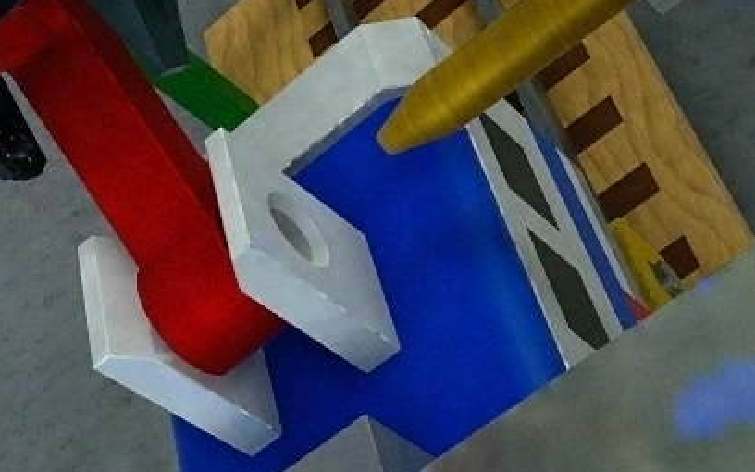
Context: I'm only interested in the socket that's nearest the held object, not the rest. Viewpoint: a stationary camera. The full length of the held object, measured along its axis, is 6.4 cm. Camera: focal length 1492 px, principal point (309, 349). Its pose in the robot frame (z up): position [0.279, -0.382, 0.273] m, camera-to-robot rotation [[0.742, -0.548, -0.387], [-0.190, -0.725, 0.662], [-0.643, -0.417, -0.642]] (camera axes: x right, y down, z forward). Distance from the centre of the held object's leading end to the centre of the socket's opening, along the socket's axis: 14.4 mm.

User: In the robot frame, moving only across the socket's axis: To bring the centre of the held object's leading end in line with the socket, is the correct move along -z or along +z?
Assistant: +z

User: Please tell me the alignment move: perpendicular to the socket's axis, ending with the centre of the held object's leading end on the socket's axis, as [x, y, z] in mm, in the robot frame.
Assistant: [0.0, -4.5, 1.3]

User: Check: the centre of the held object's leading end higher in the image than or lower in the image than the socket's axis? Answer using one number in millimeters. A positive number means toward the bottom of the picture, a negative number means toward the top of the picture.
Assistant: -2

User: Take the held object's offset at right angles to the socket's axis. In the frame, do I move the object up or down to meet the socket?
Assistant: down

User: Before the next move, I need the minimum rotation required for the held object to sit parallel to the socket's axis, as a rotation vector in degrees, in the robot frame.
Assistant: [0, 0, 0]

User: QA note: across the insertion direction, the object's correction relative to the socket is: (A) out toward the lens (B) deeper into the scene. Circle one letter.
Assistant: A

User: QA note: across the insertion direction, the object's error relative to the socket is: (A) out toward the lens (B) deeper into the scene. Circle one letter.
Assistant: B

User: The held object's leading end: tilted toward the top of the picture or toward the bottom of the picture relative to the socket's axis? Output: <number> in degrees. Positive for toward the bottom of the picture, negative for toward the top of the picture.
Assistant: -1

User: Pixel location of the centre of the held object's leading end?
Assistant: (384, 144)

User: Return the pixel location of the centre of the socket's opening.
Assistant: (297, 229)

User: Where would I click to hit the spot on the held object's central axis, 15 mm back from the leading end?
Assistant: (481, 72)

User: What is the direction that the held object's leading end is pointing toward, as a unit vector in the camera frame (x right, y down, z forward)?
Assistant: [-0.76, 0.53, 0.37]

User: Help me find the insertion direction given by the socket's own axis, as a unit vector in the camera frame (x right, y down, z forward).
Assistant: [-0.76, 0.54, 0.37]

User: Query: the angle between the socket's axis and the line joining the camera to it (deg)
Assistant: 70

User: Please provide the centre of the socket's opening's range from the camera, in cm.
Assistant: 18.8 cm

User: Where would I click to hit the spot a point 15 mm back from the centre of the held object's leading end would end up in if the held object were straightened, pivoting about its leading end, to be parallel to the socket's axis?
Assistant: (480, 71)

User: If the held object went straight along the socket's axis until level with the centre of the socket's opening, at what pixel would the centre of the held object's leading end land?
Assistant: (297, 210)
